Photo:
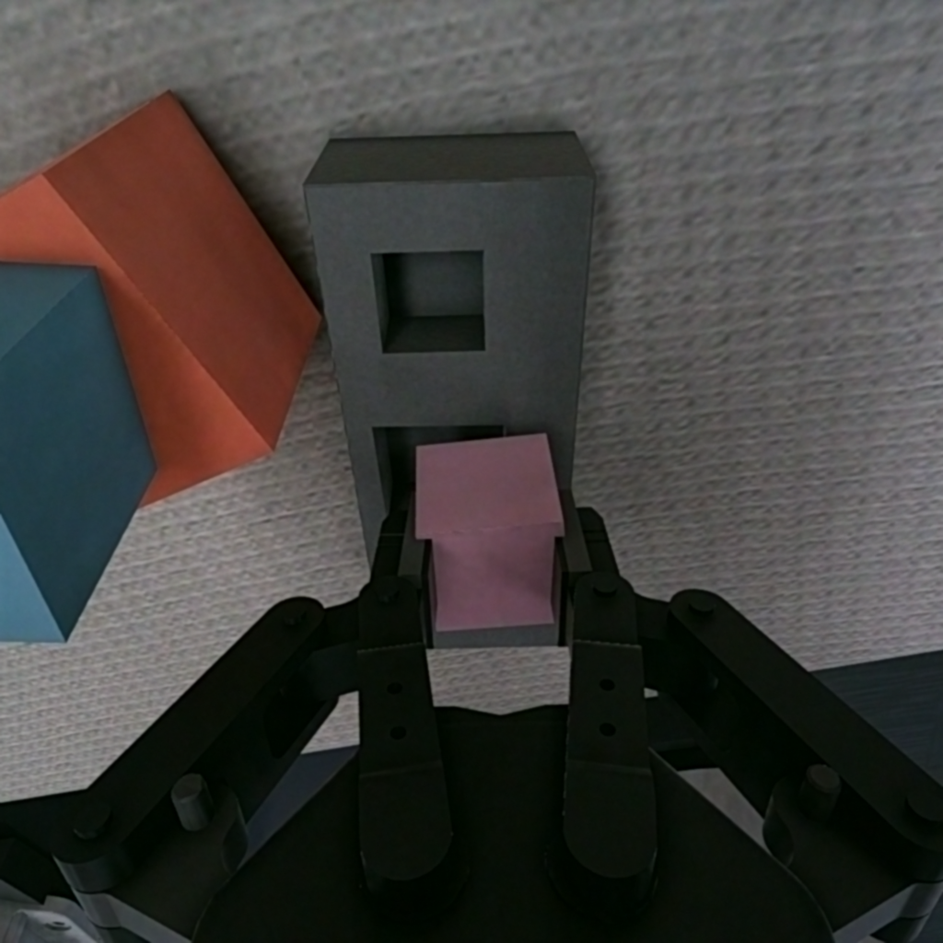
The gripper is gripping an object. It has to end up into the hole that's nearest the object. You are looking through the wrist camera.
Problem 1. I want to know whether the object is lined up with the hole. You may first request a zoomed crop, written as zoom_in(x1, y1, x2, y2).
zoom_in(320, 330, 720, 730)
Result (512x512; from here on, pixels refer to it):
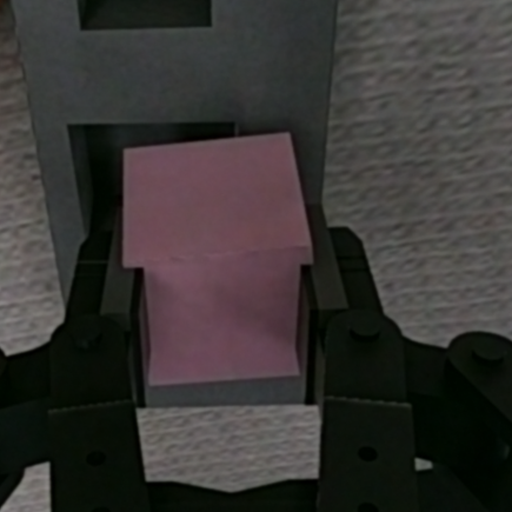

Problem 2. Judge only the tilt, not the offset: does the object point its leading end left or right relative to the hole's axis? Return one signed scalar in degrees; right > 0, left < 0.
0
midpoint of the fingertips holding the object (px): [220, 259]
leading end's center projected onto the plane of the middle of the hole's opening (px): [216, 181]
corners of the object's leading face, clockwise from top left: [124, 148], [291, 129], [302, 255], [152, 270]
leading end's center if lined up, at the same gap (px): [156, 212]
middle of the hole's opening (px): [157, 189]

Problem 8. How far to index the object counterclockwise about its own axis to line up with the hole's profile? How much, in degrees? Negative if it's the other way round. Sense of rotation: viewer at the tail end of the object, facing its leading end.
-6
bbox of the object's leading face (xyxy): [124, 129, 302, 270]
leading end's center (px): [217, 204]
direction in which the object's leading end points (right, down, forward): [0.00, -0.62, 0.79]

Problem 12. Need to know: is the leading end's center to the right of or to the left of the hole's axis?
right

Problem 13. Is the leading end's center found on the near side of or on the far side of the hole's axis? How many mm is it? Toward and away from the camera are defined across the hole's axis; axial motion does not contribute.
2.2 mm to the near side
